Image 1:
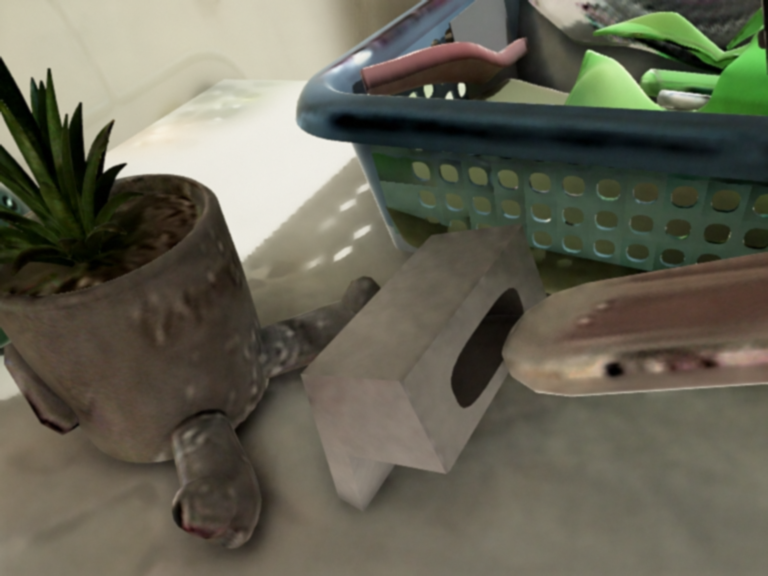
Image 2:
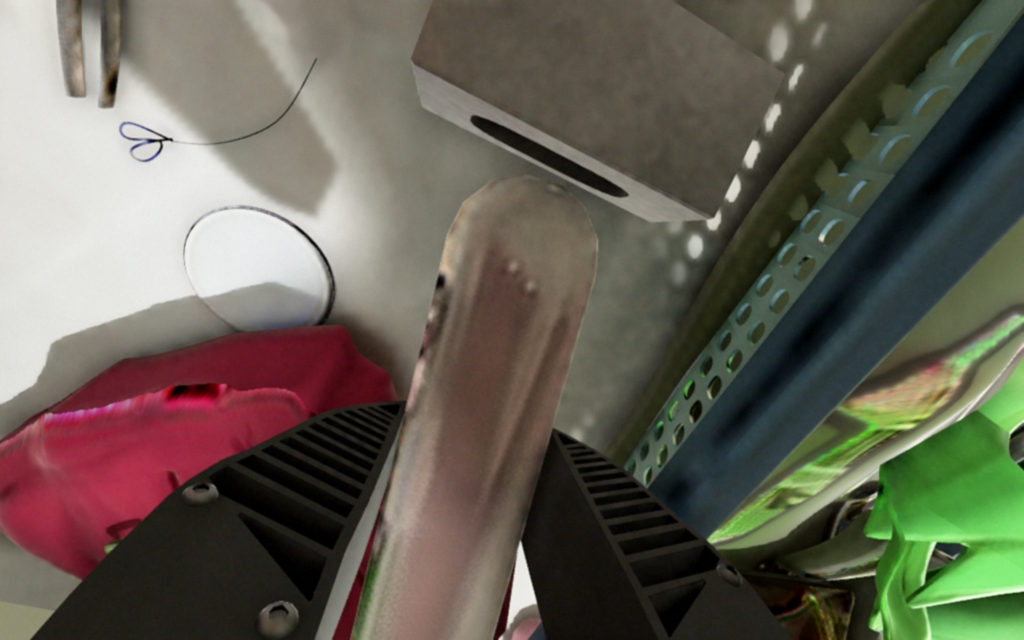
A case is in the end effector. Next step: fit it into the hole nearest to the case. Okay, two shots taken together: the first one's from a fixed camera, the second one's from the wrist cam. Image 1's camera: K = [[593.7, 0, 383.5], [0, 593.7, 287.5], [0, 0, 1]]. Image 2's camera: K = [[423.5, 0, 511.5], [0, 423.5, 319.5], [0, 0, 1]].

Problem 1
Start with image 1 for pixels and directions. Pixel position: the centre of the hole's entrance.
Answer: (490, 343)
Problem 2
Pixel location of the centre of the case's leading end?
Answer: (508, 343)
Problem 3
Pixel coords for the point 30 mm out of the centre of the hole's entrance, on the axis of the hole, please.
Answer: (620, 345)
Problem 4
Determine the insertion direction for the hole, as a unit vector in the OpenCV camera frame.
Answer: [-0.75, 0.05, 0.66]
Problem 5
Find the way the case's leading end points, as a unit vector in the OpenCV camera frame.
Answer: [-0.81, 0.17, 0.57]
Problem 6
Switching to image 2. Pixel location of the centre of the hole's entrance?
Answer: (551, 159)
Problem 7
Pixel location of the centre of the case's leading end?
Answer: (542, 180)
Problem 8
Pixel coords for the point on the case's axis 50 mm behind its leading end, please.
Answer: (485, 400)
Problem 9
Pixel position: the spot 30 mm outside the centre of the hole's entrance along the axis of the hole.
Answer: (495, 289)
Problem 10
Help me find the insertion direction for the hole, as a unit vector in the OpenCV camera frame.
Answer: [0.40, -0.91, -0.13]
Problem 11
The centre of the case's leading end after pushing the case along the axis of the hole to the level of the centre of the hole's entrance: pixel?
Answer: (551, 159)
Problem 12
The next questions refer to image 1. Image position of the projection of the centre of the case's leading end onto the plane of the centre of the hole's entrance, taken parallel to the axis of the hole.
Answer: (490, 343)
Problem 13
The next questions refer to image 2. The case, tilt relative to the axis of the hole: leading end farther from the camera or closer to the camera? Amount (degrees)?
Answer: Farther, 1°
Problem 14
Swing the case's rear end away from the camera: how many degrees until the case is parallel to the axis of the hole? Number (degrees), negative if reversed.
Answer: 1
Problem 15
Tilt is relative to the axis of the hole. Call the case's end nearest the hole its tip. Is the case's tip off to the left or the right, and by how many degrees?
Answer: The left, 9°
